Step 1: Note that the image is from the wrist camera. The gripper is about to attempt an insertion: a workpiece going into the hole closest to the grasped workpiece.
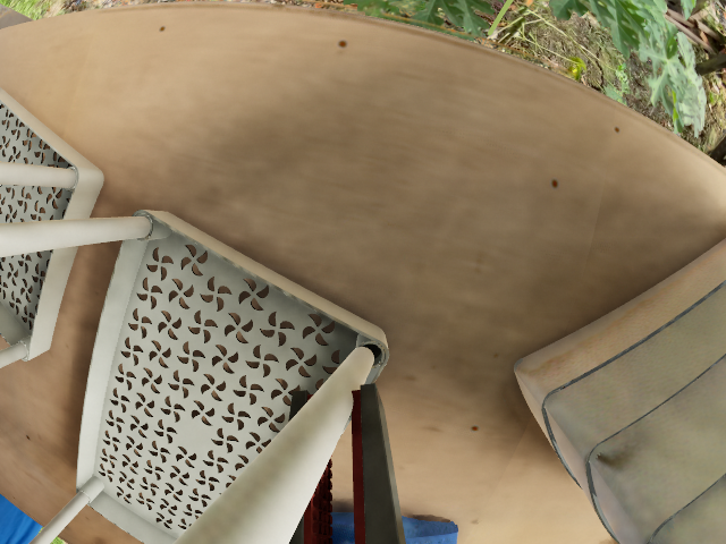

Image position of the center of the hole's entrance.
[370, 355]

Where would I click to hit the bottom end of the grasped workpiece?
[362, 358]

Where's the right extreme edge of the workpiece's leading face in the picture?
[374, 359]

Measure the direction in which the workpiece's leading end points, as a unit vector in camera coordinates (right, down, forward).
[0.11, 0.05, 0.99]

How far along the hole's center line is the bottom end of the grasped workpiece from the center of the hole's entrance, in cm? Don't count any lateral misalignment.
0.96 cm

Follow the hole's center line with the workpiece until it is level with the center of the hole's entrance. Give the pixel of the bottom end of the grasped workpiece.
[362, 351]

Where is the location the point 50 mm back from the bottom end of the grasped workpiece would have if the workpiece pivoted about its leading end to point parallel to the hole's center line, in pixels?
[358, 406]

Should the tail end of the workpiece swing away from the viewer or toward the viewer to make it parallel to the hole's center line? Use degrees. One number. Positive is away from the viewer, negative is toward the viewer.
11.1

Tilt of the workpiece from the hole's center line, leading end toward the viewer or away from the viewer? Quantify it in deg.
away, 11.1°

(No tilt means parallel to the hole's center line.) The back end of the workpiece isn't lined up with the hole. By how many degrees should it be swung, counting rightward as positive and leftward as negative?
+5.3°

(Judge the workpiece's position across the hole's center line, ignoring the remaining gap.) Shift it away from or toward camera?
Away

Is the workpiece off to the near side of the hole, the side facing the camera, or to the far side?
near
